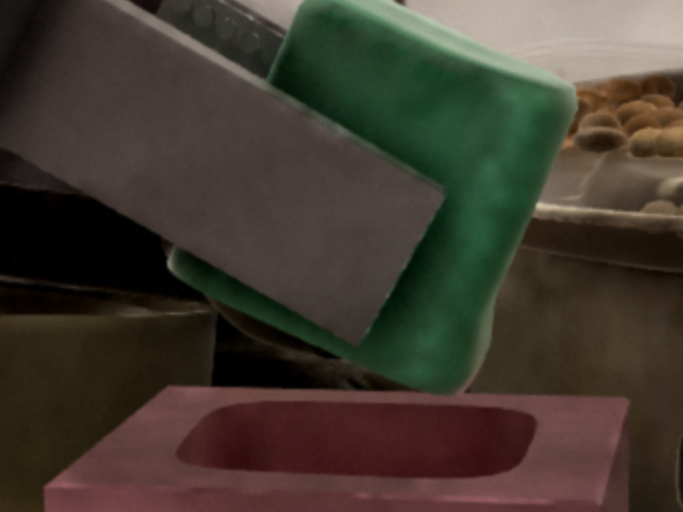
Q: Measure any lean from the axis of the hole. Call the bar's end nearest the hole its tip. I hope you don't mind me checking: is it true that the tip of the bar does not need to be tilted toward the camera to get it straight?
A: No
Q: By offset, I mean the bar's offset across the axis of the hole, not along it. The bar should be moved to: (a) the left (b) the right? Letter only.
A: b
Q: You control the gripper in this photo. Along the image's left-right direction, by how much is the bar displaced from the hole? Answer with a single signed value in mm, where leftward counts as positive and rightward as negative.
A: +4.2 mm
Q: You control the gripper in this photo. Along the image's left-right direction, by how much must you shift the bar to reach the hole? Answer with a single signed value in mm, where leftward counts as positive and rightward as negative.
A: -4.2 mm
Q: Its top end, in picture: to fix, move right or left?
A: left
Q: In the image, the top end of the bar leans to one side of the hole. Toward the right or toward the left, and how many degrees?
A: Toward the right, 23°
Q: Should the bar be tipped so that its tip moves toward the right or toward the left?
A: Its tip should move toward the right.
